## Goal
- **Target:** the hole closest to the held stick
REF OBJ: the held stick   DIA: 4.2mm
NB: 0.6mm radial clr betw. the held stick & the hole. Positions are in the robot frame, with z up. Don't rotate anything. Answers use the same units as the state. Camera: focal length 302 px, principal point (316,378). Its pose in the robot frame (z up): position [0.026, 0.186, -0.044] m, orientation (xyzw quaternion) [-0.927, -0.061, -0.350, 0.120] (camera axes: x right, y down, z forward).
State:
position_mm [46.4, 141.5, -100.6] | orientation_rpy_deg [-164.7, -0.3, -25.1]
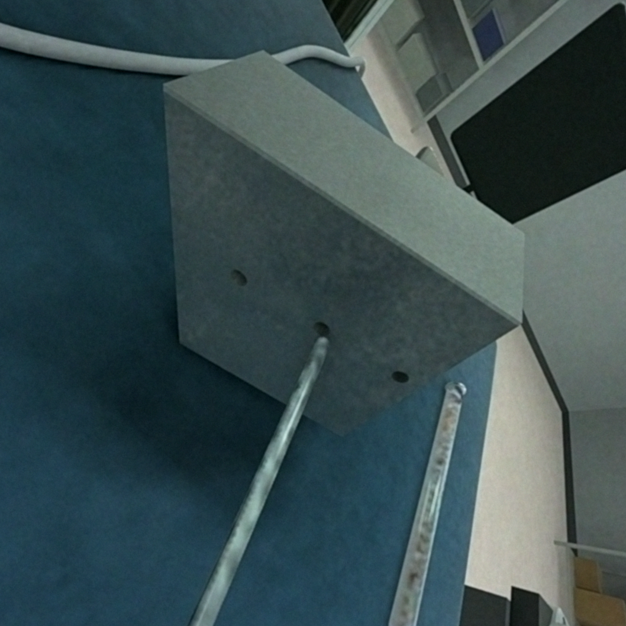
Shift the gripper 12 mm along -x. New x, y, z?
[34.4, 141.5, -100.6]
